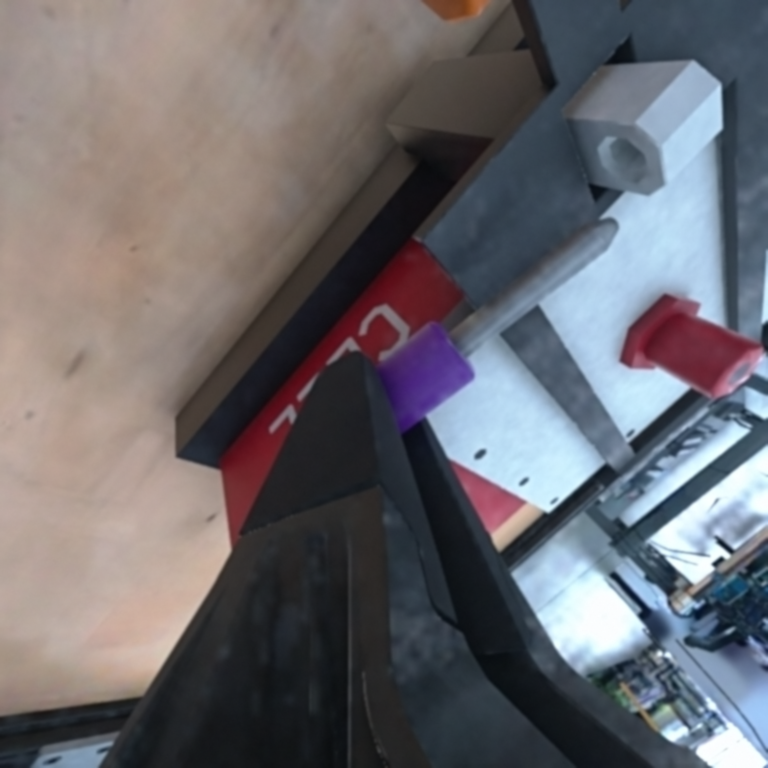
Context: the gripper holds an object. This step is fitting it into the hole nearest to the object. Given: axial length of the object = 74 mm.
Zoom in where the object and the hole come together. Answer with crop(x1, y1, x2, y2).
crop(408, 110, 768, 470)
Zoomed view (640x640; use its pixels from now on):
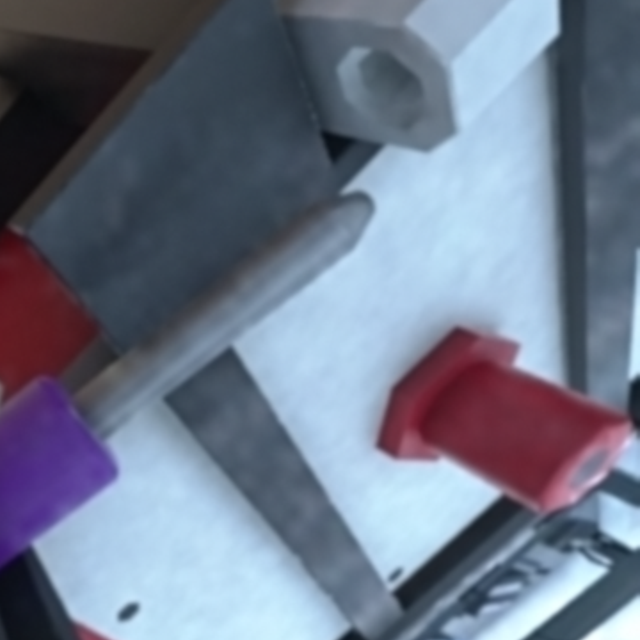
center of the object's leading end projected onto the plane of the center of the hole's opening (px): [459, 106]
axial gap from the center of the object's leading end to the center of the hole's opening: 10.9 mm
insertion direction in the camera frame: [0.67, -0.72, -0.19]
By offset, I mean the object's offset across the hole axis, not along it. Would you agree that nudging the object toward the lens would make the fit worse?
Yes
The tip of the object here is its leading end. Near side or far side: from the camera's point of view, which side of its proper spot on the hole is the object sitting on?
Near side
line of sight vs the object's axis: 70.0°
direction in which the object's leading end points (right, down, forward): [0.75, -0.60, -0.29]
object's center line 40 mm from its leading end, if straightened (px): [77, 493]
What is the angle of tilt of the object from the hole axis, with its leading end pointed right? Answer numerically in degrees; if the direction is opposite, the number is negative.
8.1
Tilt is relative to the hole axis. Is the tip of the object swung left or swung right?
It's swung right.
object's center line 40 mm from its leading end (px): [45, 453]
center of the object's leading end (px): [367, 199]
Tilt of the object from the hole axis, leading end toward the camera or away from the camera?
toward
